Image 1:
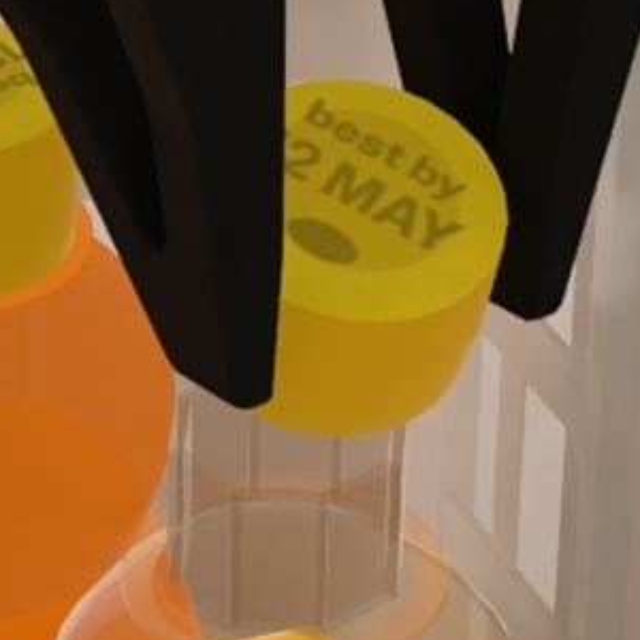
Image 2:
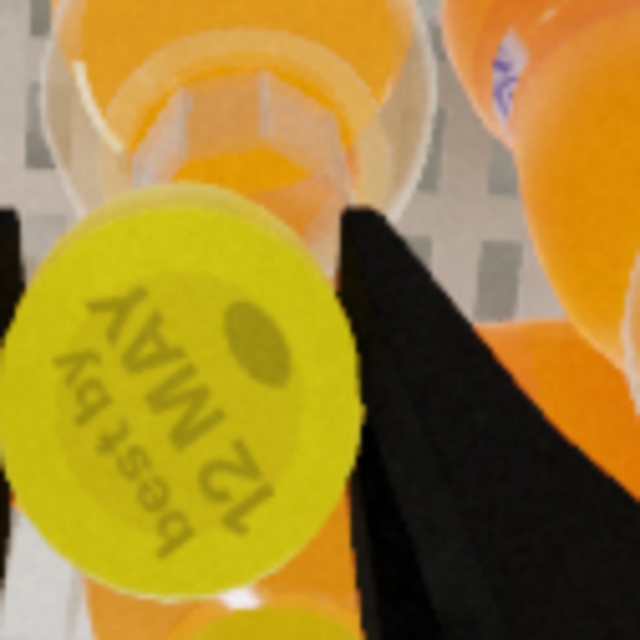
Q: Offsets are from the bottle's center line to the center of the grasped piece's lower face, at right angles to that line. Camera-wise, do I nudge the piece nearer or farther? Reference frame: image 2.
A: nearer
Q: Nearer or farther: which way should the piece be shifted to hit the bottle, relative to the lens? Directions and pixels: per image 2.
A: Nearer
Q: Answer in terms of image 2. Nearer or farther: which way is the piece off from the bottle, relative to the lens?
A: Farther
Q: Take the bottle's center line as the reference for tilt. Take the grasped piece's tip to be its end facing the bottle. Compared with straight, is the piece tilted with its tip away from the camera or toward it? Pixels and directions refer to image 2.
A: It's tilted with its tip away from the camera.
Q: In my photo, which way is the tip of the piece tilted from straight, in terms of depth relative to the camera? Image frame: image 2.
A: Away from the camera
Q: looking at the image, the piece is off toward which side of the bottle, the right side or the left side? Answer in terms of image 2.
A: the left side
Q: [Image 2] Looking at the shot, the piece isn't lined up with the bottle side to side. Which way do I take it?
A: Right
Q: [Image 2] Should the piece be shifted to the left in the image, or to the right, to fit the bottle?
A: It should be shifted to the right.
